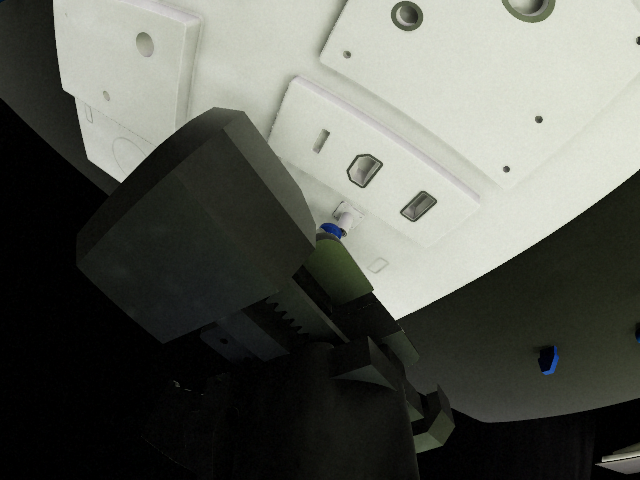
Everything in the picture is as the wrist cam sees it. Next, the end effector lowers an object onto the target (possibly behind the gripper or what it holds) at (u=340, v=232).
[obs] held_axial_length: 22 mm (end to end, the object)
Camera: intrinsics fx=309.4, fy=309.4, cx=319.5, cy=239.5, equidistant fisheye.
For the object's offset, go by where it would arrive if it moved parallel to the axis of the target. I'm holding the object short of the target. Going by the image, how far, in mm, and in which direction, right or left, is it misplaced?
5.6 mm, left

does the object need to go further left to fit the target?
no

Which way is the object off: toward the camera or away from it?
Toward the camera, 4.5 mm.

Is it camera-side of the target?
Yes.
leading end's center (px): x=330, y=231
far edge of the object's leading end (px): x=327, y=238
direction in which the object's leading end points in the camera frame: [0.32, -0.68, 0.66]
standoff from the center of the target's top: 0.57 cm
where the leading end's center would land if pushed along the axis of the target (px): x=334, y=224
